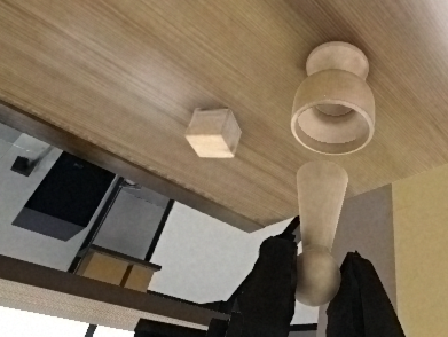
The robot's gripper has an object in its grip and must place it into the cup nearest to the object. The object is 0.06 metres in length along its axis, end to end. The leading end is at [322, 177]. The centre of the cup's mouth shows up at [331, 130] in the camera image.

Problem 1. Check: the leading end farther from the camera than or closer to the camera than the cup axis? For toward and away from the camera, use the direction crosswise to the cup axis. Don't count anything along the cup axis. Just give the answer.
Closer

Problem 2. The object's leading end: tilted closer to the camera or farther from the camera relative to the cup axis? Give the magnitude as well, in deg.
Farther, 8°
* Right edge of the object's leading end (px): [348, 179]
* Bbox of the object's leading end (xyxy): [296, 159, 348, 193]
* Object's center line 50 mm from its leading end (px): [314, 278]
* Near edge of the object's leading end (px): [323, 159]
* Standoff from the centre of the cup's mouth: 37 mm
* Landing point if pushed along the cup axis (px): [328, 121]
